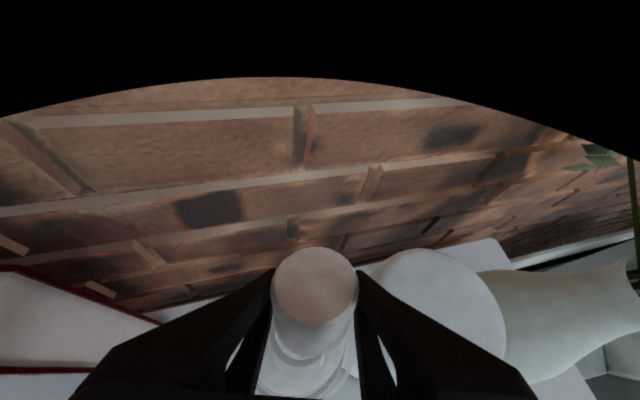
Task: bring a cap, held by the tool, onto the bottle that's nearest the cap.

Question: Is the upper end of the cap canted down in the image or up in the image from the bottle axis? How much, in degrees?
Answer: up, 14 degrees
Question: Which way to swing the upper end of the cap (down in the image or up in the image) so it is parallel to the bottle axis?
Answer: down
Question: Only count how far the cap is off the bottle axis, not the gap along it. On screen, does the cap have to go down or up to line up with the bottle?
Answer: Down
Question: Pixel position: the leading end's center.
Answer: (312, 312)
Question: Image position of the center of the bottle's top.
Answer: (306, 320)
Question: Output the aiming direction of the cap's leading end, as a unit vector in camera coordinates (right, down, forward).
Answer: [-0.06, 0.72, 0.69]
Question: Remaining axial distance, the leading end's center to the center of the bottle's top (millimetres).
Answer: Unclear from nearly end-on: roughly 0 to 13 mm. A side view would settle it.
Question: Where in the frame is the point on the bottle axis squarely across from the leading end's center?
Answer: (308, 317)
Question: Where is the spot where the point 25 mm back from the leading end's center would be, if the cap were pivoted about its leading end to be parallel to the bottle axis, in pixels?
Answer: (319, 301)
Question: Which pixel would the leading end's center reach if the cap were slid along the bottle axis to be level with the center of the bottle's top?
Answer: (310, 315)
